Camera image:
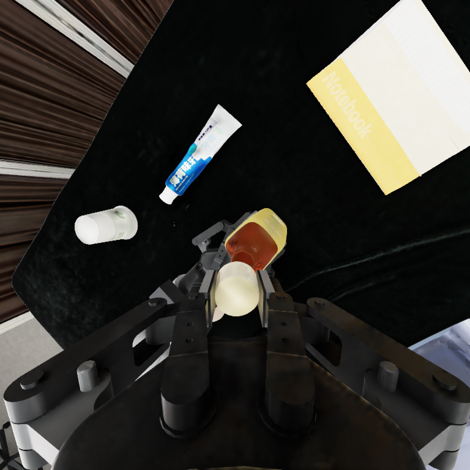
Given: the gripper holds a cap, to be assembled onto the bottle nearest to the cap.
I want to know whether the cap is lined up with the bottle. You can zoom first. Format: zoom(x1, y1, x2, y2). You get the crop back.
zoom(200, 210, 300, 310)
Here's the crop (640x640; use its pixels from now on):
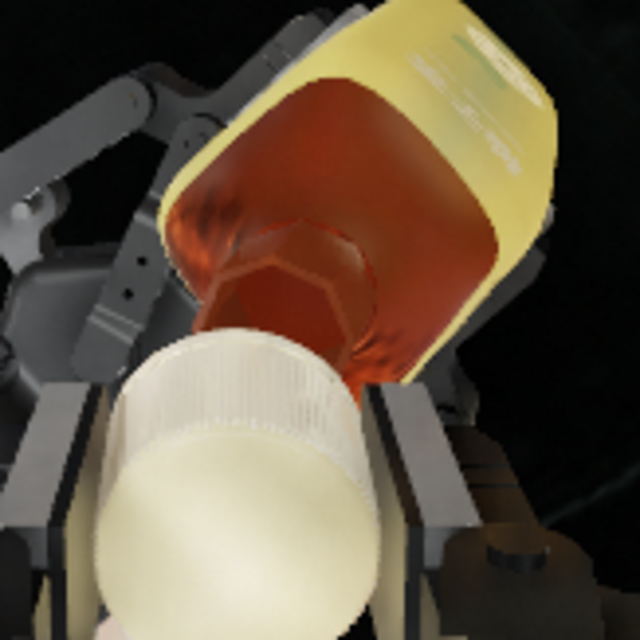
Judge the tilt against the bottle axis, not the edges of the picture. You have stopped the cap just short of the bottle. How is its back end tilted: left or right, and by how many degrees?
Right, 14.0°
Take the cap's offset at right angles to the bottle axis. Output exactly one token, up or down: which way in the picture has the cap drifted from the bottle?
down
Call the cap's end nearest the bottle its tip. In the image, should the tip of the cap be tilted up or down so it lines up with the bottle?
down
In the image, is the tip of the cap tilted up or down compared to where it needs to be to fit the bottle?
up
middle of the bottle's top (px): (272, 336)
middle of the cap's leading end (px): (237, 446)
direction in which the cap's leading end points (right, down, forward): [0.01, -0.25, 0.97]
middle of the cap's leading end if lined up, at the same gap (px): (206, 435)
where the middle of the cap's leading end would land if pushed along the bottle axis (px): (299, 344)
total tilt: 14.2 degrees
